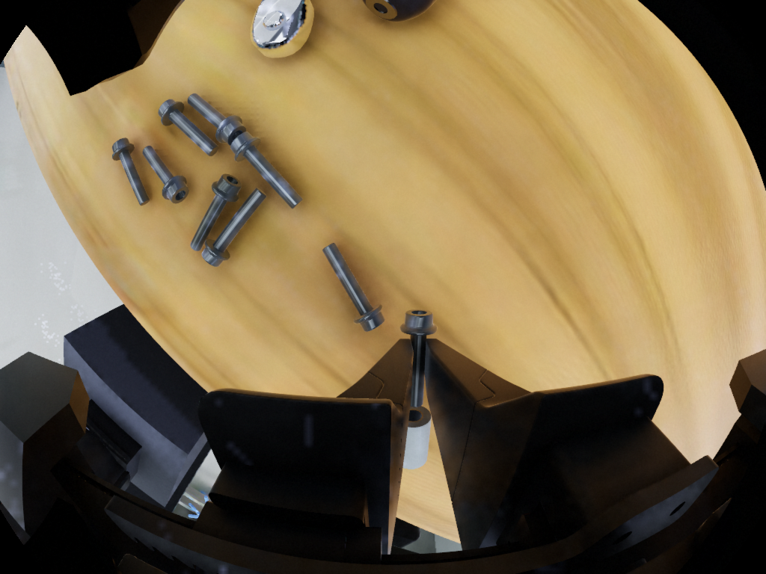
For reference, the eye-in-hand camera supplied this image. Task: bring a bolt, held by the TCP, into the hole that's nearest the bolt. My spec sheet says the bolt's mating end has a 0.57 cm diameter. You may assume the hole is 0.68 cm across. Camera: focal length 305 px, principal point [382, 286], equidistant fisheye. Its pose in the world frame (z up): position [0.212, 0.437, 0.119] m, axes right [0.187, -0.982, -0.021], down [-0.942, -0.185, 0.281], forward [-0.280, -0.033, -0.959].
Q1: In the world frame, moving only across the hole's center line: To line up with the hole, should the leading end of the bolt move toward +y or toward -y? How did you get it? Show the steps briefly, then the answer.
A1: Move to the right ≈ -0.7 mm, along [0.20, -0.97, 0.09]
Move away from the viewer ≈ -1.5 mm, along [0.02, -0.09, -1.00]
y: -0.7 × -0.97 + -1.5 × -0.09 = 0.8 mm
Final answer: +y

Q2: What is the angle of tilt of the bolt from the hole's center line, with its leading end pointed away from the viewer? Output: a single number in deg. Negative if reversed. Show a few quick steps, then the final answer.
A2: If it were straight, the bolt would be seen about 52° from end-on
It's seen about 58° from end-on
Its tail end leans 58 - 52 = 6° away from the viewer, so its leading end points toward the viewer
Final answer: -6

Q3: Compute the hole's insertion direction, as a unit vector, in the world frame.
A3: [-0.98, -0.20, 0.00]

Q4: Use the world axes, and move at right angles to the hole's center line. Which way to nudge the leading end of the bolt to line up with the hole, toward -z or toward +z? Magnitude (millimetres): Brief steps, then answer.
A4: Move to the right ≈ -0.7 mm, along [0.20, -0.97, 0.09]
Move away from the viewer ≈ -1.5 mm, along [0.02, -0.09, -1.00]
z: -0.7 × 0.09 + -1.5 × -1.0 = 1.4 mm
Final answer: +z, 1.4 mm

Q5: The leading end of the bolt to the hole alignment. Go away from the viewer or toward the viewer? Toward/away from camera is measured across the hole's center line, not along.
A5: toward

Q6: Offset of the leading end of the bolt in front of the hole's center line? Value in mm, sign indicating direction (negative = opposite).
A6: -1.5

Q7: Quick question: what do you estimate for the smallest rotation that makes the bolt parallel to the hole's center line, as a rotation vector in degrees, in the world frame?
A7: [1, -7, 1]

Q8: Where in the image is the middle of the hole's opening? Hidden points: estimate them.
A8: [412, 415]

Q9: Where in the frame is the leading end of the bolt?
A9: [415, 403]

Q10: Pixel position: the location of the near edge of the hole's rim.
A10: [412, 421]

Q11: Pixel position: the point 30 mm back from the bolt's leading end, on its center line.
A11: [418, 330]

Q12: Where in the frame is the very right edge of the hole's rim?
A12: [421, 415]

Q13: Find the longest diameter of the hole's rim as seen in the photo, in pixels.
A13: 18 px

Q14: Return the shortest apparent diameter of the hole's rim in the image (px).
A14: 11 px

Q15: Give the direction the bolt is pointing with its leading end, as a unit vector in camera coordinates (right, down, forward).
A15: [0.00, 0.99, 0.17]

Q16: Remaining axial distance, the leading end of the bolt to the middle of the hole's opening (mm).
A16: 4.8 mm

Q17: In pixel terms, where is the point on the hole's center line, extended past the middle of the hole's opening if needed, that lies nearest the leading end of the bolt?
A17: [413, 406]

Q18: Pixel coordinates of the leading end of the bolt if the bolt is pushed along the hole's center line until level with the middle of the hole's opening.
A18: [414, 413]
